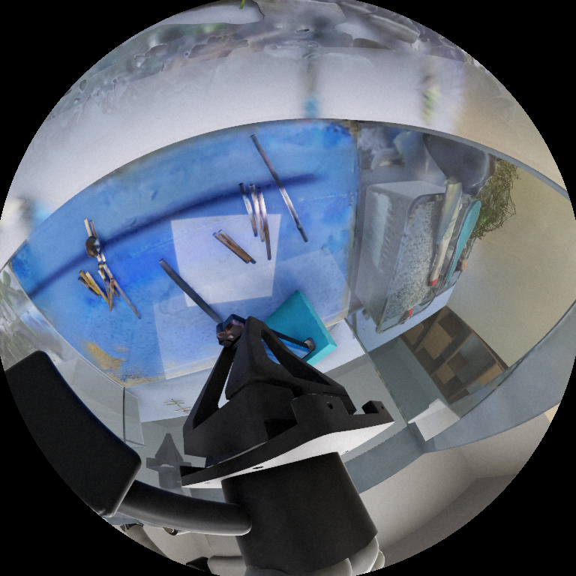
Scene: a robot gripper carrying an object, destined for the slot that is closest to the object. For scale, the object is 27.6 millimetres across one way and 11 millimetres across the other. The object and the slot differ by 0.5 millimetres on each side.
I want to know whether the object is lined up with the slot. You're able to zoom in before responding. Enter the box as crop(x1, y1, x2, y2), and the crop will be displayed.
crop(190, 270, 350, 430)
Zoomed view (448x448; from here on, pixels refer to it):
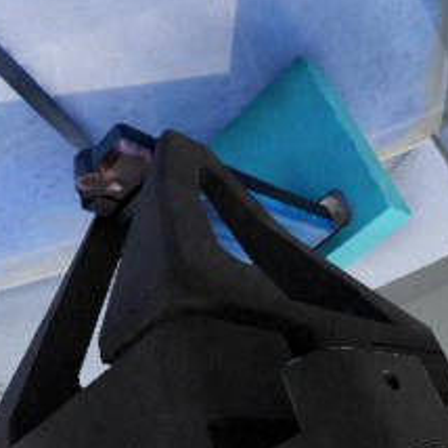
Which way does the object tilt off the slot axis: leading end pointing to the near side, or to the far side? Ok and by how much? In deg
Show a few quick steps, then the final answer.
If it were straight, the object would be seen about 38° from end-on
It's seen about 41° from end-on
Its rear end leans 41 - 38 = 3° to the far side, so its leading end points to the near side
Answer: 3 degrees to the near side
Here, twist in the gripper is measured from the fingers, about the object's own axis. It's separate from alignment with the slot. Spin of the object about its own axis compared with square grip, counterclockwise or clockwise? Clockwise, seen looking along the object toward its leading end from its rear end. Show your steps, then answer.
Across its leading end, its midline runs from [279, 261] to [334, 216]
Square in the fingers, that would run from [280, 263] to [333, 214]
So it's rolled about 3° clockwise
Answer: Clockwise
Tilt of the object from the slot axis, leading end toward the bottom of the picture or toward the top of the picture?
Down
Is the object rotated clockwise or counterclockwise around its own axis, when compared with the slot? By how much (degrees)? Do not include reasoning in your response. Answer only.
0 degrees
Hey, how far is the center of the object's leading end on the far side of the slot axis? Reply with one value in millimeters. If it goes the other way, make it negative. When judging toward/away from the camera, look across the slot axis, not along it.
-0.4
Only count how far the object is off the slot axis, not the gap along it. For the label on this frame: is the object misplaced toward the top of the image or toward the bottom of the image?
Bottom
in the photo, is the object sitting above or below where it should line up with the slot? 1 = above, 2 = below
2
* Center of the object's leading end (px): [306, 240]
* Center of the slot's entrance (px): [309, 230]
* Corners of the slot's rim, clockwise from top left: [274, 240], [333, 192], [347, 220], [286, 267]
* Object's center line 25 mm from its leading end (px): [255, 223]
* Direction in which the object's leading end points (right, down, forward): [0.67, 0.43, 0.61]
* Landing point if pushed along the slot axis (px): [307, 240]
